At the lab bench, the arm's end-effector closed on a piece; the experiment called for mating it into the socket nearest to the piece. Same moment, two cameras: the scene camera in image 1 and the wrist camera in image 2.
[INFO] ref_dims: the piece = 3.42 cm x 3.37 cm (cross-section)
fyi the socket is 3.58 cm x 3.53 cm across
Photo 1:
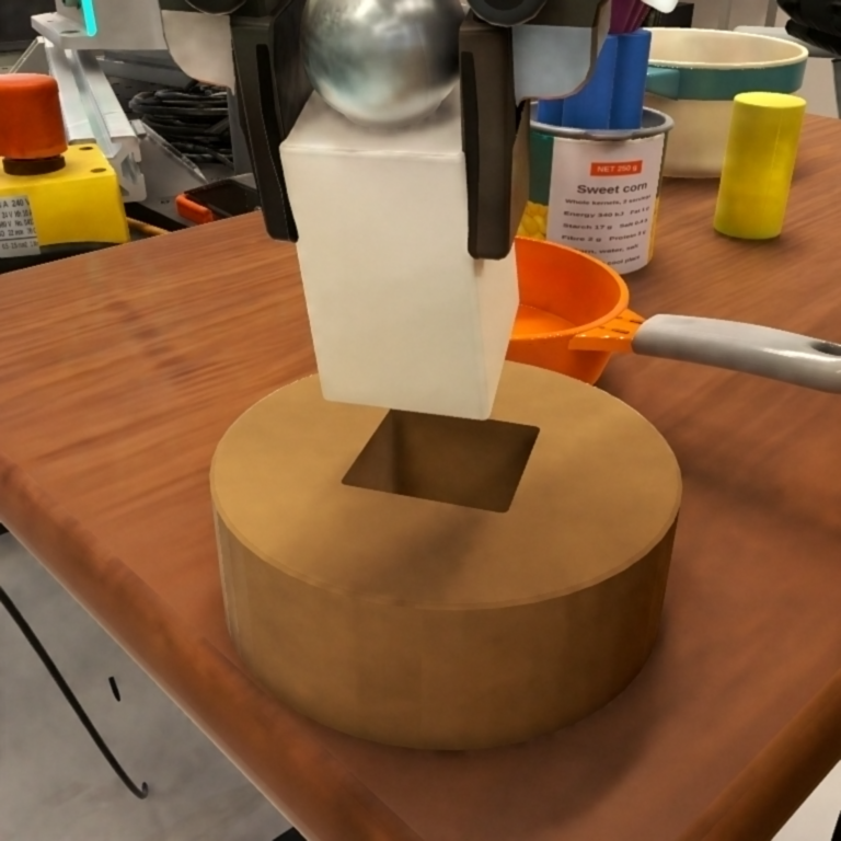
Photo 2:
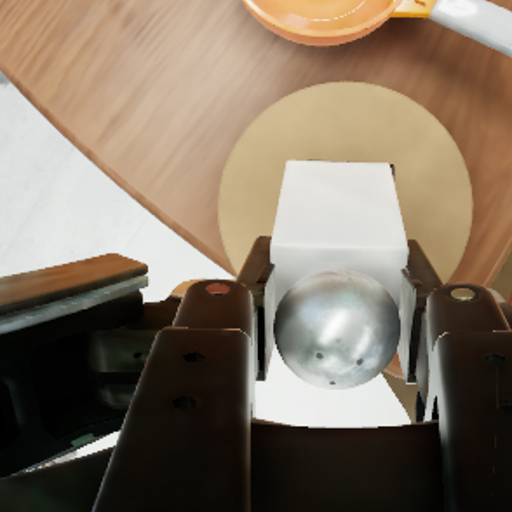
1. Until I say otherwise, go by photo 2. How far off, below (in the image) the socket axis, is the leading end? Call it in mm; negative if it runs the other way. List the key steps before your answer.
Leading end at (336, 210), socket at (347, 207)
Gap along the axis ≈ 24.6 mm
Pushed straight in, it lands at (334, 208)
Its miss has a component of 0.9 px toward the bottom of the picture
Scale that way ≈ 2.58 px/mm
Offset = 0.9 / 2.58 = 0.3 mm
Answer: 0.3

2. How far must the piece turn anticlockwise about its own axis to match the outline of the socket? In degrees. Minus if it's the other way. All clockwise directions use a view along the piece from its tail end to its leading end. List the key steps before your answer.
Across its leading end, its midline runs from (285, 208) to (387, 210)
Matched to the socket, that would run from (285, 206) to (386, 212)
So it's rolled about 2° anticlockwise
Answer: -2

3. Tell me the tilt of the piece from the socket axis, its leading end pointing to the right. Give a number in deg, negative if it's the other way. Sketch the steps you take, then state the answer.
Leading end at (336, 210)
50 mm back along its center line: (337, 287)
If it were straight, that would be at (343, 214)
The difference has a component of 5.7 px to the left
At about 4.35 px/mm, that's 5.7 / 4.35 = 1.3 mm
Its tail end leans asin(1.3 / 50) = 1° that way, so its leading end points to the right
Answer: 1

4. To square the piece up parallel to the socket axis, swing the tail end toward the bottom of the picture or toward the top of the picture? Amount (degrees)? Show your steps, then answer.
Leading end at (336, 210)
50 mm back along its center line: (337, 287)
If it were straight, that would be at (343, 214)
The difference has a component of 74.7 px toward the bottom of the picture
At about 4.21 px/mm, that's 74.7 / 4.21 = 17.7 mm
Its tail end leans asin(17.7 / 50) = 21° that way, so its leading end points toward the top of the picture
Answer: up, 21 degrees
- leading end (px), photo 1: (424, 349)
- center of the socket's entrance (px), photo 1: (445, 454)
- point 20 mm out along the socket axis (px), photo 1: (447, 371)
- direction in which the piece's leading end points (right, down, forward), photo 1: [0.09, 0.64, 0.76]
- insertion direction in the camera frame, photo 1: [-0.01, 0.87, 0.50]
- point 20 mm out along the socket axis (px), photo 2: (350, 208)
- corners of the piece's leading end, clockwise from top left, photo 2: (286, 159), (390, 162), (383, 255), (285, 253)
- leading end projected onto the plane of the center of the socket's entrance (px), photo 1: (423, 452)

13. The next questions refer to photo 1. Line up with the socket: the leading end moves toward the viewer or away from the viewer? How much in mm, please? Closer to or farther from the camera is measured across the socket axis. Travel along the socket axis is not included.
toward, 0.6 mm

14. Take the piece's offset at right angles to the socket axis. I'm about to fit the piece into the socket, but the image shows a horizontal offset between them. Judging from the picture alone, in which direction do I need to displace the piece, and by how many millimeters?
Right, 4.8 mm.
